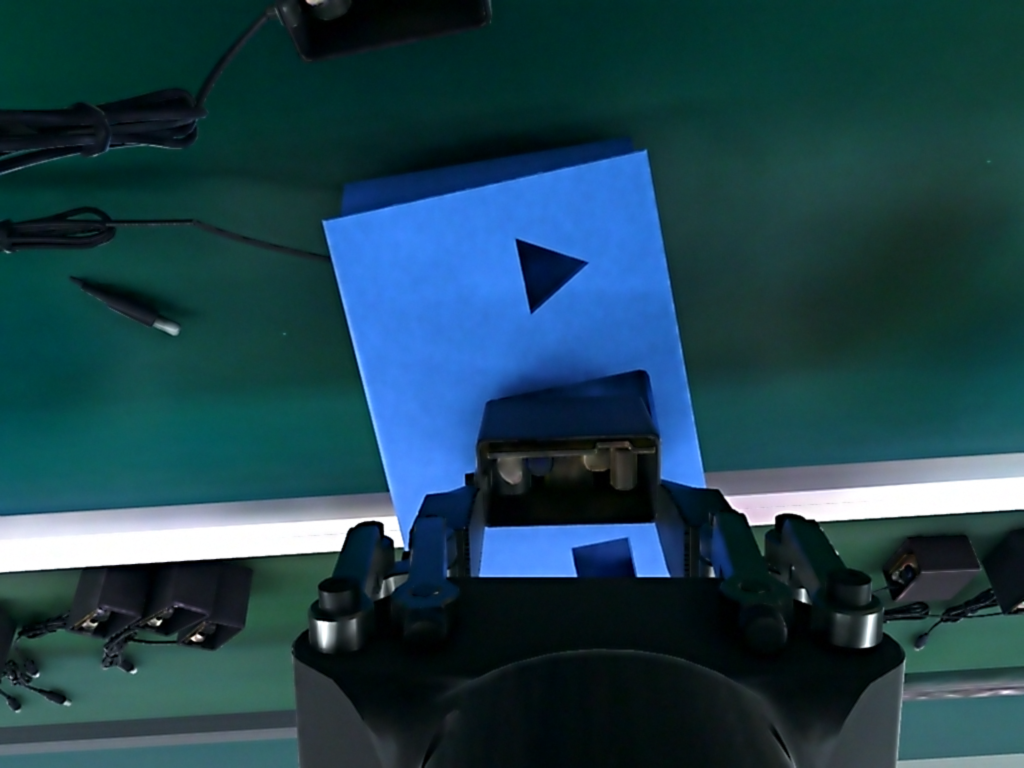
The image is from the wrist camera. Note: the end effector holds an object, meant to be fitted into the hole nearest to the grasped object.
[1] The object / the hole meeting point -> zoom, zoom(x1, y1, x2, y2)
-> zoom(320, 230, 710, 620)
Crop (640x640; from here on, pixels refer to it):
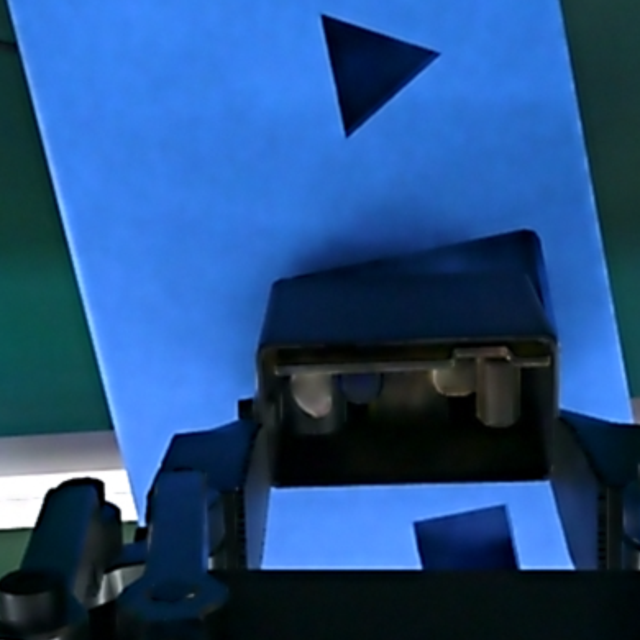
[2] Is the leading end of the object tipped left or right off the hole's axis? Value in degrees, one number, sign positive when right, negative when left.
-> 1
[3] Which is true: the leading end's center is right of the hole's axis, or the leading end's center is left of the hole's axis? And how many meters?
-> 0.0039 m left
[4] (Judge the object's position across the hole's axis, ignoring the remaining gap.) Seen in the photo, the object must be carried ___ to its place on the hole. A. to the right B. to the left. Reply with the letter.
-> A
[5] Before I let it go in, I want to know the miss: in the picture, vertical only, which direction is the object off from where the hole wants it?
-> Down
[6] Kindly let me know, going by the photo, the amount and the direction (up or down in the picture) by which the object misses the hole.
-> Down, 2.5 mm
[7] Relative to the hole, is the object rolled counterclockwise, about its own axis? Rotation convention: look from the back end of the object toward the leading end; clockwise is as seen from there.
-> No
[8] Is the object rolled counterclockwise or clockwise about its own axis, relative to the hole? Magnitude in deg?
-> 10 degrees clockwise
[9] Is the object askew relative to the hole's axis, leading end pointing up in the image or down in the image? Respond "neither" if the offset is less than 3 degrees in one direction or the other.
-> Up
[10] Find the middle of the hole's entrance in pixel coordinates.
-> (420, 321)
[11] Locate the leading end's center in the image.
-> (401, 337)
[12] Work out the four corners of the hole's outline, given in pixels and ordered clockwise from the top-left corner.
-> (276, 280), (537, 226), (563, 363), (306, 414)
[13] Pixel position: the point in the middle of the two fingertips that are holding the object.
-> (406, 425)
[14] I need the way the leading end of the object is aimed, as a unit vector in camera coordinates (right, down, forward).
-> [0.03, -0.25, 0.97]
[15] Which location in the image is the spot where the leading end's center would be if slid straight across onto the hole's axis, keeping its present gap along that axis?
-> (421, 325)
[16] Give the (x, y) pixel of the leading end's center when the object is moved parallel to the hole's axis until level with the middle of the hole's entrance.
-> (400, 334)
